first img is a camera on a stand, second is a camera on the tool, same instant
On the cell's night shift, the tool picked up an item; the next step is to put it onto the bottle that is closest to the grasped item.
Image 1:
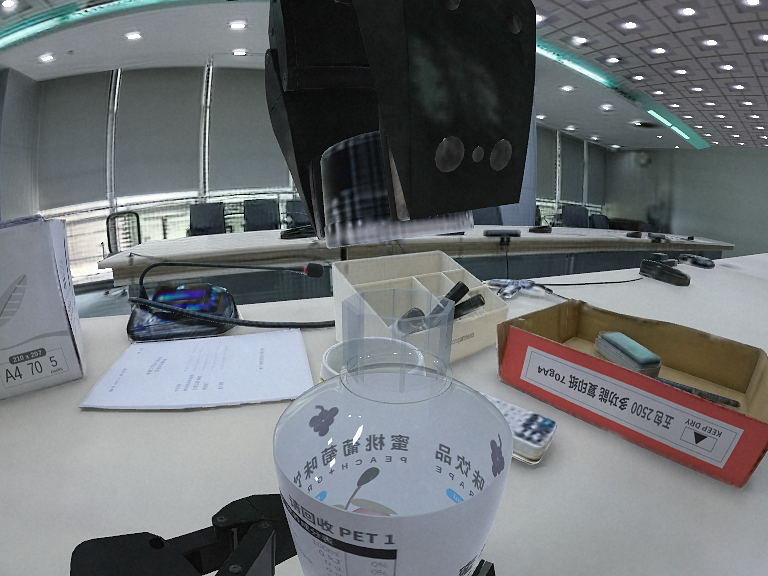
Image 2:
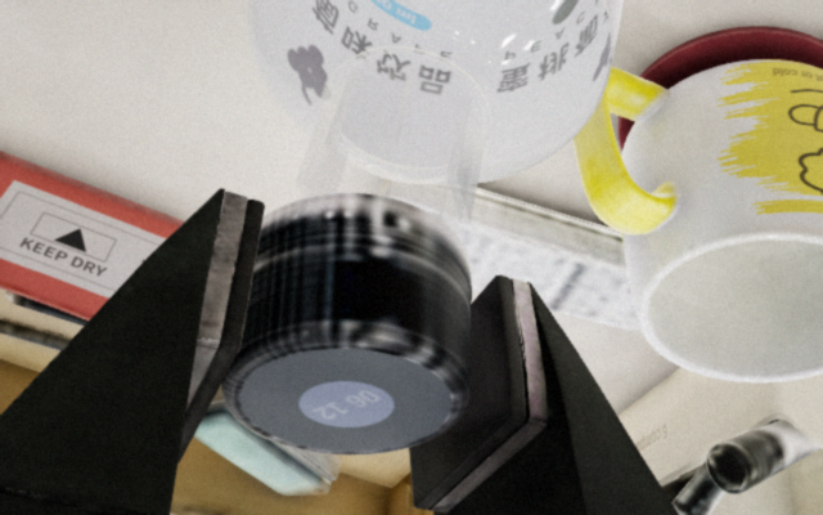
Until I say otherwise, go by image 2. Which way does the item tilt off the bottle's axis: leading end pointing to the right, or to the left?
left
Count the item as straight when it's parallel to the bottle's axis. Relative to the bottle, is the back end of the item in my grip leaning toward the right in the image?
Yes
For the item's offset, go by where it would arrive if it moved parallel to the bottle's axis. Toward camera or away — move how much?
1.6 mm away from the camera.
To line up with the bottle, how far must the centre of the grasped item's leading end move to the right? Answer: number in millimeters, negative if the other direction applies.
1.5
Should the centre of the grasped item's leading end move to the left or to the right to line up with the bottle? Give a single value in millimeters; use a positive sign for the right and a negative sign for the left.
1.5
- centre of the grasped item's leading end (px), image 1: [400, 238]
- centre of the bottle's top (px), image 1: [399, 301]
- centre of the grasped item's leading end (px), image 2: [352, 271]
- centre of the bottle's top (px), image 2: [381, 203]
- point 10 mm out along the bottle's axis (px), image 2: [367, 254]
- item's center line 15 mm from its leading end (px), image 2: [347, 367]
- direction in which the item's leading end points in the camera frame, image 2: [-0.01, -0.78, 0.62]
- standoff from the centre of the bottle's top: 14.7 mm
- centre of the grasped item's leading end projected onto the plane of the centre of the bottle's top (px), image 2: [374, 194]
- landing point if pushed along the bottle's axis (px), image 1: [399, 303]
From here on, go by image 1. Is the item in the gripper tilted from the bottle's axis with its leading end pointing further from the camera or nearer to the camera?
nearer
